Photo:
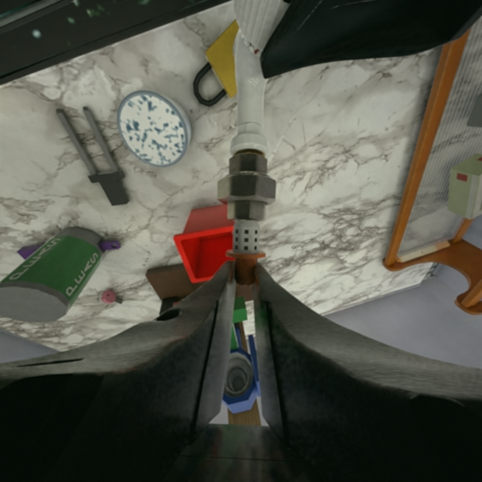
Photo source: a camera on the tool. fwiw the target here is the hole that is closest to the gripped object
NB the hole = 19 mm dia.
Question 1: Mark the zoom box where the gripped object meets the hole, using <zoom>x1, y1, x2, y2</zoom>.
<zoom>200, 210, 310, 320</zoom>
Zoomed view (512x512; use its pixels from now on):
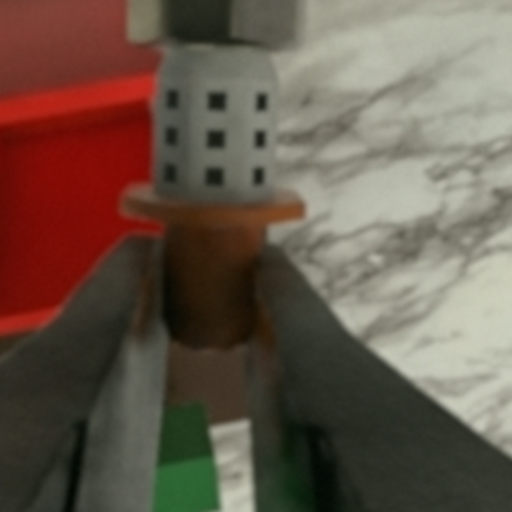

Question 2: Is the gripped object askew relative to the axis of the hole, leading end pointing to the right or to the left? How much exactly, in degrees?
0.5 degrees right

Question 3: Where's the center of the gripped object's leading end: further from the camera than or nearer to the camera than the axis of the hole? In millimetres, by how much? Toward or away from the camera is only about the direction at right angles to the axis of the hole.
Hard to tell from this view: somewhere between 14.0 mm nearer and 8.0 mm further. I'd look again from closer, or from another side.
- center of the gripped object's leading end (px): x=218, y=50
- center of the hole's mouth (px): x=217, y=49
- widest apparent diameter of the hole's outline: 123 px
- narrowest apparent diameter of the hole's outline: 6 px
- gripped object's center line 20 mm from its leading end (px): x=213, y=190
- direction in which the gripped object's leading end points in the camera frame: [0.03, -1.00, -0.09]
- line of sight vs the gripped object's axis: 88.2 degrees
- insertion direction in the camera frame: [0.02, -1.00, -0.07]

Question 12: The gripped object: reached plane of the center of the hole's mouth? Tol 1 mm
yes
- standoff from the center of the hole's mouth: 0.6 mm
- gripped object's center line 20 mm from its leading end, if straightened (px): x=214, y=190
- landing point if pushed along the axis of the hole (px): x=218, y=45
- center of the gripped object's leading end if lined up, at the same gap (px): x=217, y=53
